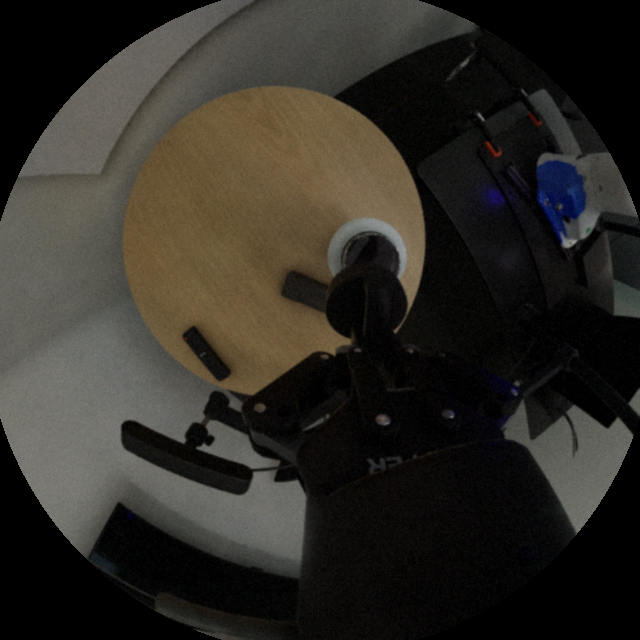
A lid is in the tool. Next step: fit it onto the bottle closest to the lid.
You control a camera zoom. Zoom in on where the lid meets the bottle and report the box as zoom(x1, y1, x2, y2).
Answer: zoom(240, 180, 450, 390)
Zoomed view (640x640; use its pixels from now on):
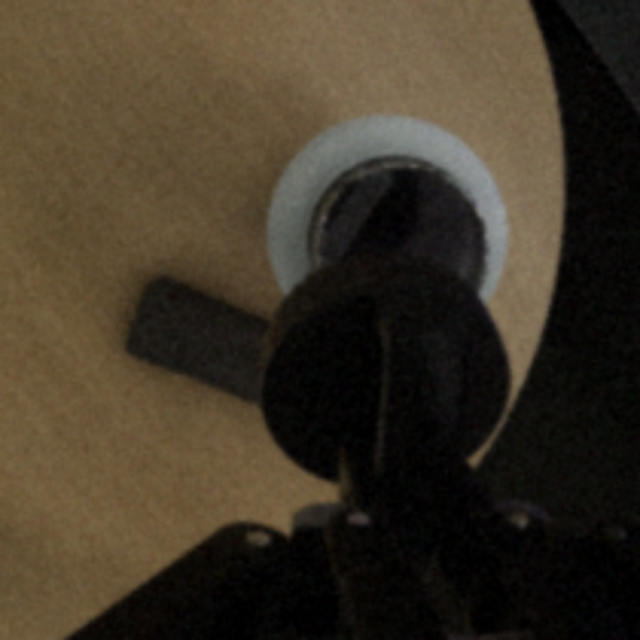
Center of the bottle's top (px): (403, 251)
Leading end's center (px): (379, 355)
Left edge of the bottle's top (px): (313, 247)
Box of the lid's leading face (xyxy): [262, 250, 493, 443]
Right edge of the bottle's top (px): (490, 256)
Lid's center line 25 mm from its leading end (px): (390, 409)
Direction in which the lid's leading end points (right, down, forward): [0.04, -0.64, 0.76]
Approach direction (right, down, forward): [0.08, -0.39, 0.92]
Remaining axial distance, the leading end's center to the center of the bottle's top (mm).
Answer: Unclear from nearly end-on: probably 23 to 47 mm. A look from the side would help.
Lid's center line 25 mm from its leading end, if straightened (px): (389, 383)
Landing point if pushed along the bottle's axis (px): (370, 330)
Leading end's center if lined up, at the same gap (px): (417, 266)
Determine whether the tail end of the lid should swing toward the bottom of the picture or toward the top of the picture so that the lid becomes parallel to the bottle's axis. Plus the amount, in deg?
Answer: 17° up
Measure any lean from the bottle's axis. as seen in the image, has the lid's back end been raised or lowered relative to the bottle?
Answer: it's been lowered.
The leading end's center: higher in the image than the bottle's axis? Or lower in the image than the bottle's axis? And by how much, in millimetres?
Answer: 27 mm lower
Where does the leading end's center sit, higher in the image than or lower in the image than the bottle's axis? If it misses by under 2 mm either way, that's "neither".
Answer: Lower
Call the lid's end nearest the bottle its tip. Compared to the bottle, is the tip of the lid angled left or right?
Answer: Left.
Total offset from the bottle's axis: 28 mm
